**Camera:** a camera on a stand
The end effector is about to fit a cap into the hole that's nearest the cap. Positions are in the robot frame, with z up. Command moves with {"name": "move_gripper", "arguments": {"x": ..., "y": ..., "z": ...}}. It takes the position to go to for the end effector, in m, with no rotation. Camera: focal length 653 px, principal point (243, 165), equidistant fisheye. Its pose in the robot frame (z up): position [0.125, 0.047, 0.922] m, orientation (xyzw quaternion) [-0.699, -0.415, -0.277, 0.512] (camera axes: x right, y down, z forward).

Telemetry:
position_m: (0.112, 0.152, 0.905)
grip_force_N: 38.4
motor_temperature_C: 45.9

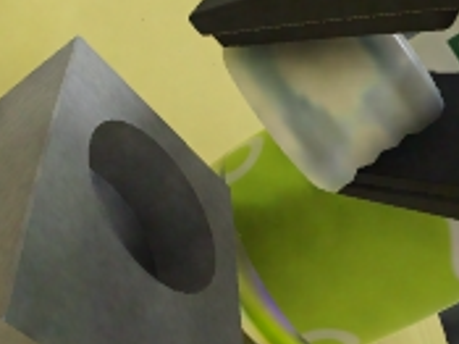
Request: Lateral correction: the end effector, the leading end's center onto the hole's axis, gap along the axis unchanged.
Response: {"name": "move_gripper", "arguments": {"x": 0.114, "y": 0.148, "z": 0.905}}
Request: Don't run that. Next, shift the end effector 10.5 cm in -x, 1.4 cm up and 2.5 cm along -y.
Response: {"name": "move_gripper", "arguments": {"x": 0.007, "y": 0.127, "z": 0.919}}
